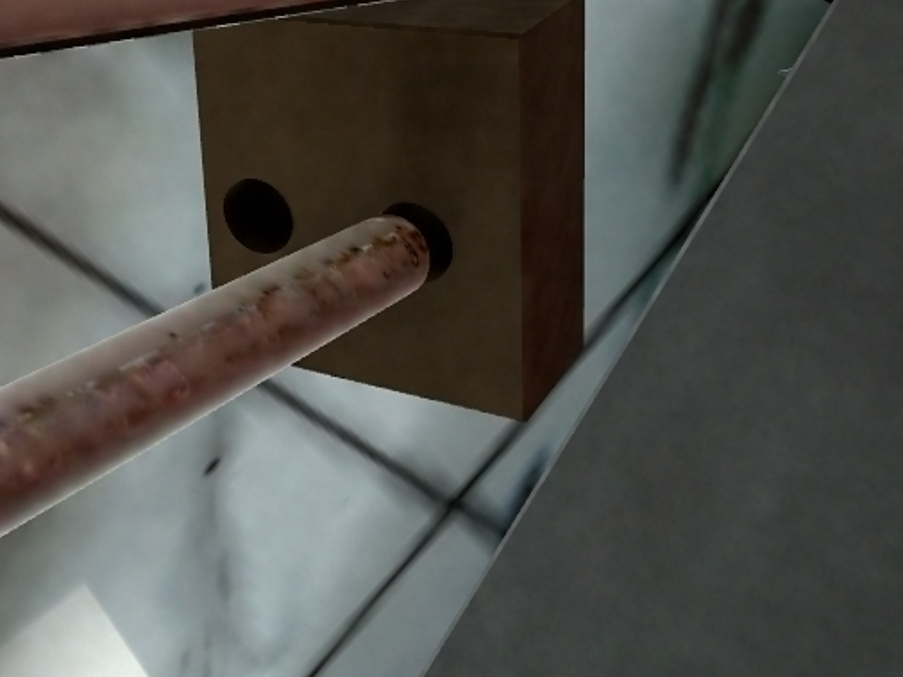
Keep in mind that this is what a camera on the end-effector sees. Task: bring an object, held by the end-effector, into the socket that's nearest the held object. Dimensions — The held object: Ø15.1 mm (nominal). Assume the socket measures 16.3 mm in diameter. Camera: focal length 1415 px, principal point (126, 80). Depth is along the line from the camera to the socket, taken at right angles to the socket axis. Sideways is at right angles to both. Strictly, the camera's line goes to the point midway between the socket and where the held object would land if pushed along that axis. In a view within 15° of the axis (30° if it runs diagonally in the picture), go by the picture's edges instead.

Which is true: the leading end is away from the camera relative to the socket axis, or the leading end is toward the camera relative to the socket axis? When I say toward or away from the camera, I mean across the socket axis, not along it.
toward
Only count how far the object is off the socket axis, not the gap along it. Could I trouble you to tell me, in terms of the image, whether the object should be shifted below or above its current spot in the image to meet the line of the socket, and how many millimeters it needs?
Below, 1 mm
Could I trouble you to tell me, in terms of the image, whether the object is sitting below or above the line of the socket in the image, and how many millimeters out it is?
Above, 1 mm
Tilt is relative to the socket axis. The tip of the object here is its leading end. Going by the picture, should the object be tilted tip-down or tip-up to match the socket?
tip-up
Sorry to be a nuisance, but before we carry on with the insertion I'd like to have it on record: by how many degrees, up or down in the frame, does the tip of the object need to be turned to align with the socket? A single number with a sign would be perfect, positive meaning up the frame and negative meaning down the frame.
+6°
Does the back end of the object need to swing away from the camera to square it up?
Yes
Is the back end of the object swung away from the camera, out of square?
No
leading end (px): (391, 255)
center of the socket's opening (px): (411, 243)
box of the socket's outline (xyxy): [372, 202, 452, 283]
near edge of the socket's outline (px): (439, 219)
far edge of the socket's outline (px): (385, 266)
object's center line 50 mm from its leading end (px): (255, 326)
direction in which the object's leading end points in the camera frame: [0.56, -0.12, 0.82]
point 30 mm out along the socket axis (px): (338, 306)
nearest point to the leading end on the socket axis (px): (381, 269)
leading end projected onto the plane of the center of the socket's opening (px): (421, 229)
